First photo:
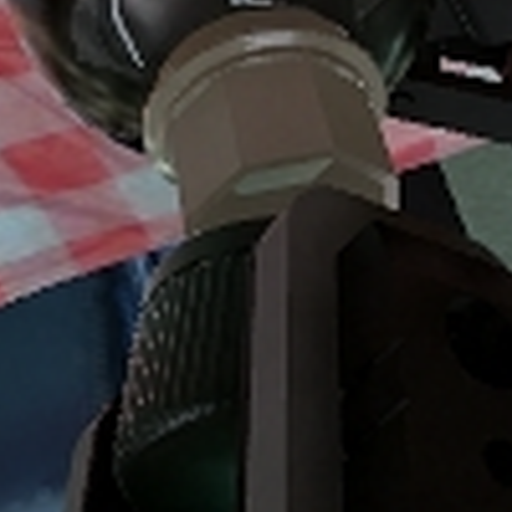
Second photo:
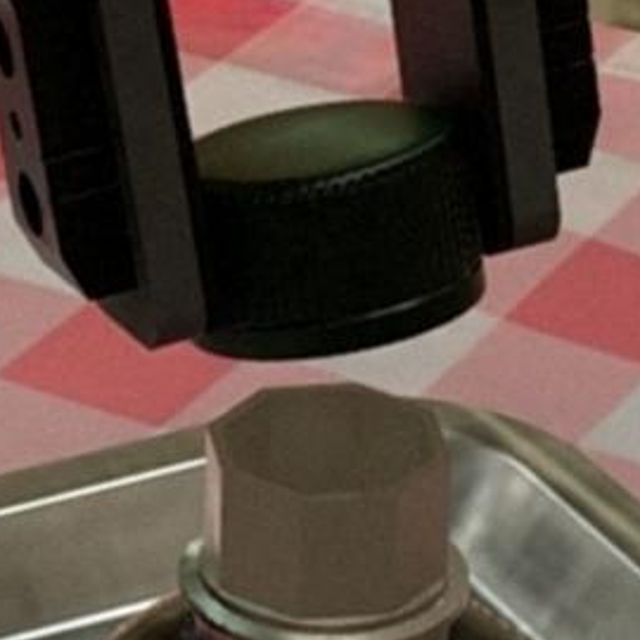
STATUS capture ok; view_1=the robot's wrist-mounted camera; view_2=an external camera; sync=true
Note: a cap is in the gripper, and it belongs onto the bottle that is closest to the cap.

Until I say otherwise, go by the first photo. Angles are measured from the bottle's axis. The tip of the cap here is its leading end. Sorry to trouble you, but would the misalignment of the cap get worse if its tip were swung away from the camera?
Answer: Yes
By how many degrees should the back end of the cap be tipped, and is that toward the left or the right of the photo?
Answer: 15°, toward the right.
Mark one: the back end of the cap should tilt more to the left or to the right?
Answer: right
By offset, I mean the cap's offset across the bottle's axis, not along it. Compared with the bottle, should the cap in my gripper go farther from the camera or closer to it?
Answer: It should go farther from the camera.
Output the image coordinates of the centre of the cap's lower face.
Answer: (300, 315)
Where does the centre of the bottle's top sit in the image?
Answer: (293, 227)
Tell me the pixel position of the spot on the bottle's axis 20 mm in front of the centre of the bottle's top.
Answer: (337, 404)
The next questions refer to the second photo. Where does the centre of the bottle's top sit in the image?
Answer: (328, 440)
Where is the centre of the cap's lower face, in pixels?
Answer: (336, 311)
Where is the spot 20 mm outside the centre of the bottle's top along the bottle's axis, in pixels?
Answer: (333, 259)
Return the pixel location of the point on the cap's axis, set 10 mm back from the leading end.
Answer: (320, 213)
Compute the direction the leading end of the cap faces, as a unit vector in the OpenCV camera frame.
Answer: [0.16, 0.93, 0.33]
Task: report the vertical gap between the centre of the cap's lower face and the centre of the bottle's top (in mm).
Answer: 12.4
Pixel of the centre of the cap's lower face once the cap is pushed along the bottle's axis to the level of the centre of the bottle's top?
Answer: (333, 422)
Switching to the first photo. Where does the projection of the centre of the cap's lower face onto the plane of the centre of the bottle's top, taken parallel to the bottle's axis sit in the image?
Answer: (276, 211)
